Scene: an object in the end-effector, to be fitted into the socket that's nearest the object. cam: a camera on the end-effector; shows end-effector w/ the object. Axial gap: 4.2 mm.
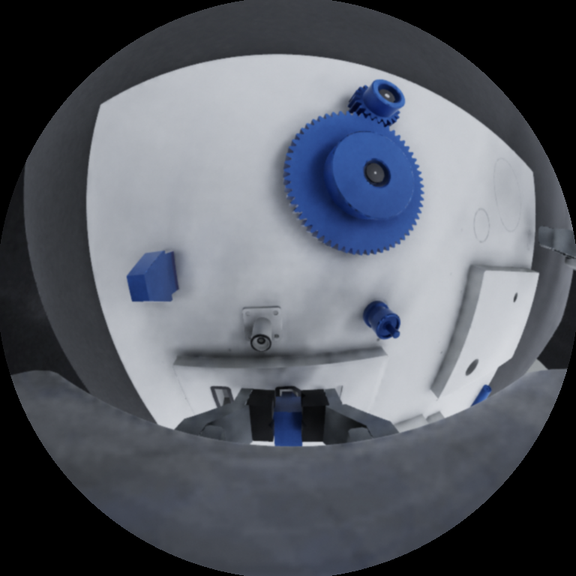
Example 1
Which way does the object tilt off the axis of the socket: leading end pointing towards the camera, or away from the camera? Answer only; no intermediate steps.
Away

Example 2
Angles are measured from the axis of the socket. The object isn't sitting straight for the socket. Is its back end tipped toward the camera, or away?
Toward

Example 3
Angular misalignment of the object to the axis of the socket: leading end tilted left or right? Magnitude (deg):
Right, 3 degrees

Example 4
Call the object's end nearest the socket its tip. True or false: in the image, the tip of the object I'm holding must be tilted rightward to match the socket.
False
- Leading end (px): (289, 405)
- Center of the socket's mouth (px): (289, 399)
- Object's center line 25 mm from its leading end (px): (288, 430)
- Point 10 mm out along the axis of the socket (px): (290, 413)
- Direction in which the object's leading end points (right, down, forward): [0.02, 0.12, 0.99]
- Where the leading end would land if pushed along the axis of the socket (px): (289, 400)
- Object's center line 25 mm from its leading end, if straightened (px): (293, 445)
